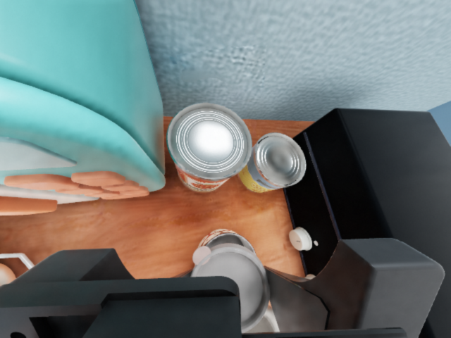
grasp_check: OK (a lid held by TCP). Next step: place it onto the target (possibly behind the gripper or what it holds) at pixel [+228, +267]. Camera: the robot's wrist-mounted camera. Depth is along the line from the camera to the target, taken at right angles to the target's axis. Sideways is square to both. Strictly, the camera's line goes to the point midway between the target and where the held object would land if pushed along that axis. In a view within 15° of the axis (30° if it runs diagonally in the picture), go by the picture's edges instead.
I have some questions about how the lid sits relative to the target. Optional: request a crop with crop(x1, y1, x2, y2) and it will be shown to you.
crop(120, 138, 320, 338)
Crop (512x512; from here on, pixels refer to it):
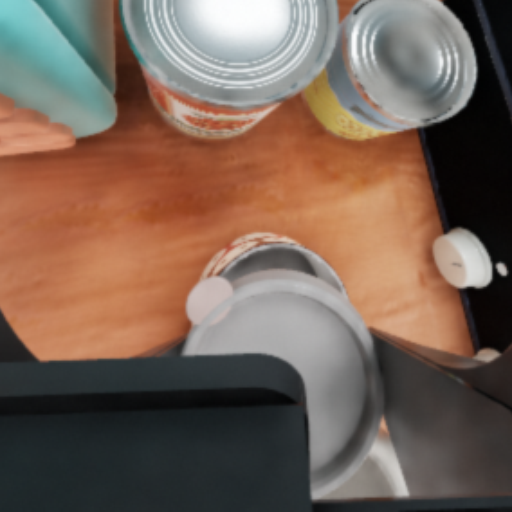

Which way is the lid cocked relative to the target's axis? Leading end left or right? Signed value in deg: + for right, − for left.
18

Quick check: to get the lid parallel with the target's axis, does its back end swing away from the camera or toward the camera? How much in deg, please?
toward, 2 deg

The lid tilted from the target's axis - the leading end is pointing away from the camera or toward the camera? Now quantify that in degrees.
toward, 2 deg

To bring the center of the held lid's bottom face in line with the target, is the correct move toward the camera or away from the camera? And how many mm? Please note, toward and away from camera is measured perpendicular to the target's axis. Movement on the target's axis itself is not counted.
toward, 4.6 mm

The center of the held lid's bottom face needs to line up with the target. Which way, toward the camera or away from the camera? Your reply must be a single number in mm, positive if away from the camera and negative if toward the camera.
-4.6
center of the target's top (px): (278, 332)
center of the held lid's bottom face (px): (279, 369)
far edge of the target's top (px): (323, 412)
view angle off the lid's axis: 34 deg
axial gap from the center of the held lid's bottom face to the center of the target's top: 11.0 mm
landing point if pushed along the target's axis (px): (271, 355)
